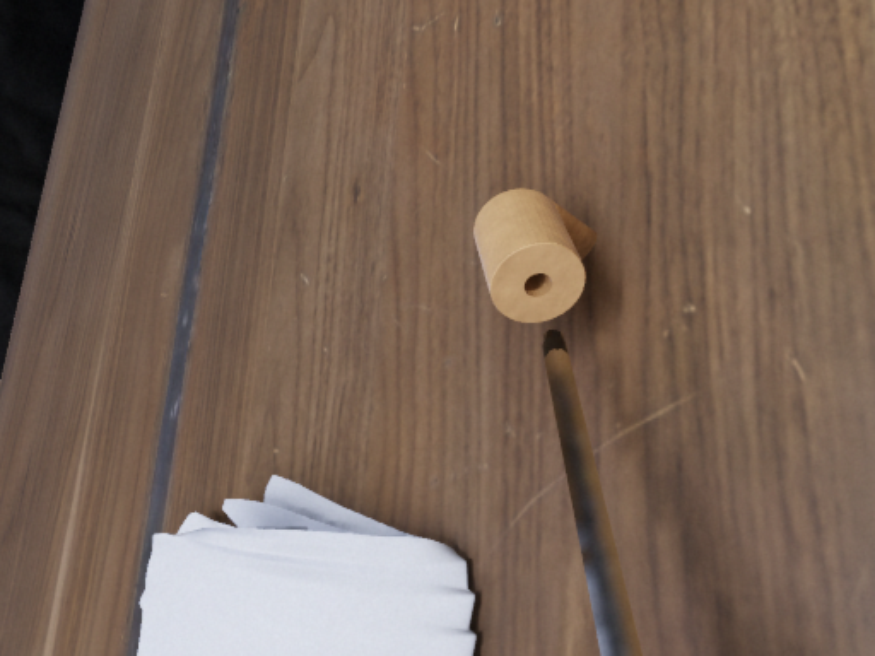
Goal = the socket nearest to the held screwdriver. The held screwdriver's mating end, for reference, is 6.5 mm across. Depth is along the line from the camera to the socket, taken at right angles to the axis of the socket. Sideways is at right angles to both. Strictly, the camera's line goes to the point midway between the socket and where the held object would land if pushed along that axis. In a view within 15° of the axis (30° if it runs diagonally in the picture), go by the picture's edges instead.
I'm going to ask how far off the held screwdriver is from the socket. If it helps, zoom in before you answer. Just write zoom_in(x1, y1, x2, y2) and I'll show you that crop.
zoom_in(440, 240, 630, 430)
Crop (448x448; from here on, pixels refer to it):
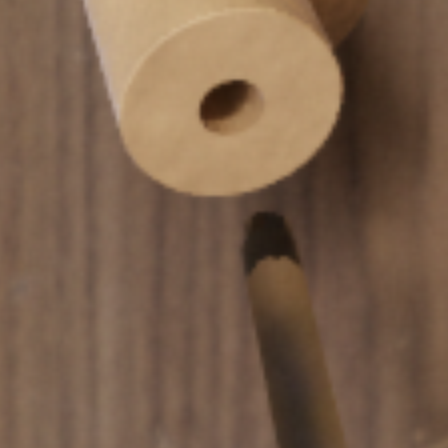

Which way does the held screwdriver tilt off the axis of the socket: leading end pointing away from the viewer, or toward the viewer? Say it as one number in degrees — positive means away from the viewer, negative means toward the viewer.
8

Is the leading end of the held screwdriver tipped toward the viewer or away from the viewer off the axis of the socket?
Away

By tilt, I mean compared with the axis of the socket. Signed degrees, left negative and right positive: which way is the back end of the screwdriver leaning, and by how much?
-4°

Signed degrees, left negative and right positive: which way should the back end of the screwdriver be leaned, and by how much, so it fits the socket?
+4°

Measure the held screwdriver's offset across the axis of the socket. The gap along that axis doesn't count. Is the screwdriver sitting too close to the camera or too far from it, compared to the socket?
Too far

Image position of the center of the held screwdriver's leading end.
(261, 218)

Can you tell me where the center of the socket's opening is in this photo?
(231, 107)

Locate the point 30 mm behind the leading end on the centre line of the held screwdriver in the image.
(295, 370)

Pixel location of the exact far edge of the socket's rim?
(240, 132)

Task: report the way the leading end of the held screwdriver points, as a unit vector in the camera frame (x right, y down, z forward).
[0.02, -0.53, 0.85]

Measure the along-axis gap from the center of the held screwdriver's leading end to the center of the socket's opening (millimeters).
10.0 mm

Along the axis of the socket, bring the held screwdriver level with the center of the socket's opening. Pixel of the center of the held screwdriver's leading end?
(243, 168)

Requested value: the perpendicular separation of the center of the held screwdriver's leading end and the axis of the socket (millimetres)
9.7 mm
